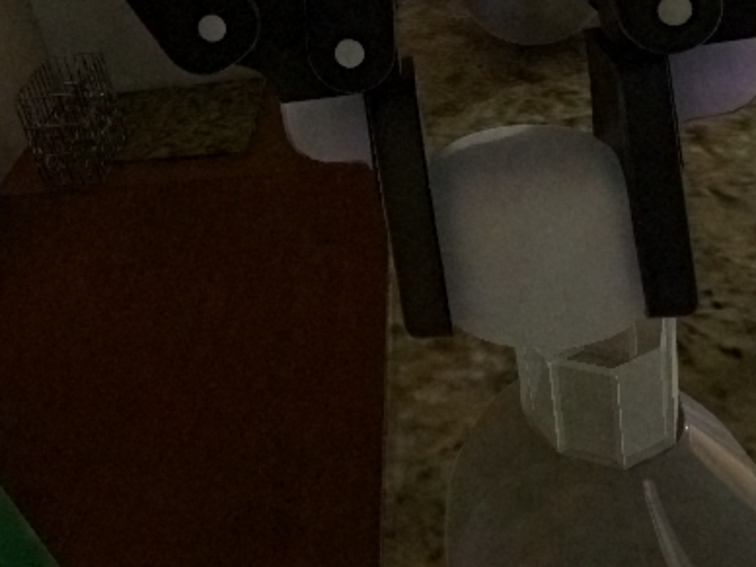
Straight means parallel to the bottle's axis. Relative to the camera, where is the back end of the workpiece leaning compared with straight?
Away from the camera

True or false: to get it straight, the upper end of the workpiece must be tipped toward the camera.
True

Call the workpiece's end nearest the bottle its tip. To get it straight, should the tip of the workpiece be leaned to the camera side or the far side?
Lean it 15° to the far side.

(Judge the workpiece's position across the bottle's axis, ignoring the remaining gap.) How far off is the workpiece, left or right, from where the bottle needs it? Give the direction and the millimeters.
6.8 mm left

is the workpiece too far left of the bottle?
yes

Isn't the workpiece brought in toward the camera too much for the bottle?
Yes

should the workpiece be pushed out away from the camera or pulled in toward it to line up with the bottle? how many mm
pushed out away from the camera, 2.5 mm

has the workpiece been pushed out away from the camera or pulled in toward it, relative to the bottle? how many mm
pulled in toward the camera, 2.5 mm

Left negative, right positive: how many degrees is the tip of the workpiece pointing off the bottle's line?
2°

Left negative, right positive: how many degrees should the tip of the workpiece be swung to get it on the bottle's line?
-2°
